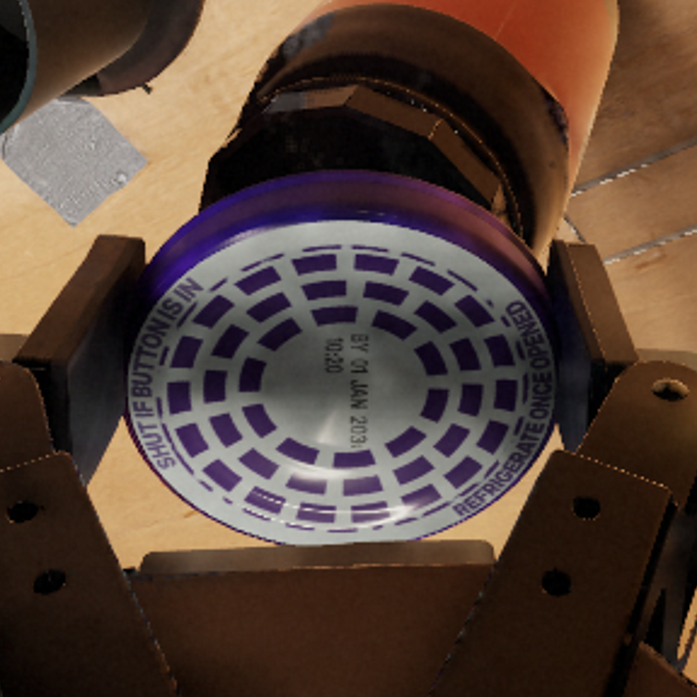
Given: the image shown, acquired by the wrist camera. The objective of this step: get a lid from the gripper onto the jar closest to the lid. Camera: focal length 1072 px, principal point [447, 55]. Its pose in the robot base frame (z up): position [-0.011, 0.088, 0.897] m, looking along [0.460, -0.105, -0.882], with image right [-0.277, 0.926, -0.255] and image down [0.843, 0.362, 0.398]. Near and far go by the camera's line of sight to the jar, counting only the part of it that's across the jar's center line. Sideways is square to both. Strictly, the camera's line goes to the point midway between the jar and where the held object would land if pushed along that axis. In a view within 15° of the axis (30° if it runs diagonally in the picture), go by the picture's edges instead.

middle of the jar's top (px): [347, 252]
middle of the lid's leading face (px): [346, 353]
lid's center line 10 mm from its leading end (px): [344, 400]
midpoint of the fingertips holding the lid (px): [349, 276]
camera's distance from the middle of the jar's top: 19.9 cm
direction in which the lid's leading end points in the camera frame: [-0.06, -0.43, 0.90]
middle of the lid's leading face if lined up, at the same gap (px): [283, 357]
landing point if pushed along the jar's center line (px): [402, 246]
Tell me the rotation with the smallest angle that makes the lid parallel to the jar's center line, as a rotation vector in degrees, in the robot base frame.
[18, 4, 0]
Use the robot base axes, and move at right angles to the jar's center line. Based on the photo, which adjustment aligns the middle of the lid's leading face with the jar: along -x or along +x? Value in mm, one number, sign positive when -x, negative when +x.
-6.0
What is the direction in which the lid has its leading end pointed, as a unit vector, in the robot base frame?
[0.07, -0.30, -0.95]
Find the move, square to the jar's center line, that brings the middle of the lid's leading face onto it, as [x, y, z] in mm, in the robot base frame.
[6.0, -9.2, 0.0]
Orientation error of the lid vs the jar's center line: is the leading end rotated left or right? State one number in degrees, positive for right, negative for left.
-17
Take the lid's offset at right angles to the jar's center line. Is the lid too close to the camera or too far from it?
Too close
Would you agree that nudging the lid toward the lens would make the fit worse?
Yes
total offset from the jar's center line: 11.0 mm
